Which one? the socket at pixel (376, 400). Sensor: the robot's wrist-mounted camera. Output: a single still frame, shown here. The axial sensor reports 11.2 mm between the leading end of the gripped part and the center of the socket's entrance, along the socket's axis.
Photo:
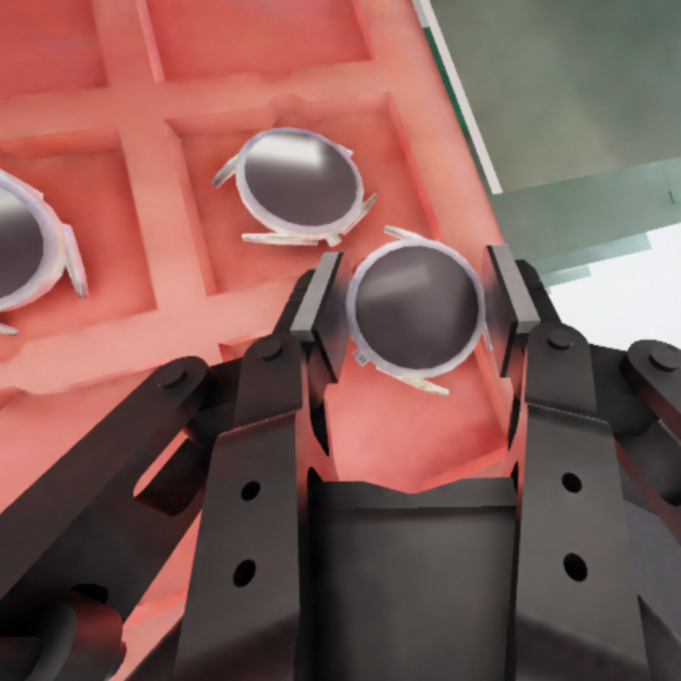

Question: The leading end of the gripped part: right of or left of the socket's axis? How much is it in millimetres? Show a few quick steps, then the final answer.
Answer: Leading end at (414, 310), socket at (376, 400)
Gap along the axis ≈ 11.2 mm
Pushed straight in, it lands at (409, 315)
Its miss has a component of 32.2 px right
Scale that way ≈ 2.65 px/mm
Offset = 32.2 / 2.65 = 12.2 mm
Final answer: right, 12.2 mm
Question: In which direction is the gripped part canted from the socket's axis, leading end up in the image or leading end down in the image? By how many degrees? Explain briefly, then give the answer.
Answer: Leading end at (414, 310)
10 mm back along its center line: (418, 306)
If it were straight, that would be at (419, 304)
The difference has a component of 2.3 px down in the image
At about 3.03 px/mm, that's 2.3 / 3.03 = 0.8 mm
Its rear end leans asin(0.8 / 10) = 5° that way, so its leading end points up in the image
Final answer: up, 5°
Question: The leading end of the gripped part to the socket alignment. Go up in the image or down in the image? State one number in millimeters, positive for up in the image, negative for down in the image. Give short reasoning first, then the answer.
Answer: Leading end at (414, 310), socket at (376, 400)
Gap along the axis ≈ 11.2 mm
Pushed straight in, it lands at (409, 315)
Its miss has a component of 85.0 px up in the image
Scale that way ≈ 2.68 px/mm
Offset = 85.0 / 2.68 = 31.7 mm
Final answer: -31.7
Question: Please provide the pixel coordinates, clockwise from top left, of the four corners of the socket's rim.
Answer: (214, 330), (454, 265), (524, 463), (273, 578)
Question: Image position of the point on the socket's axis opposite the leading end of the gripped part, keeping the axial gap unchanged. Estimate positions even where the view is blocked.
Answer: (377, 403)
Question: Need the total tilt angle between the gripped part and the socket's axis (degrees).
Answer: 5°
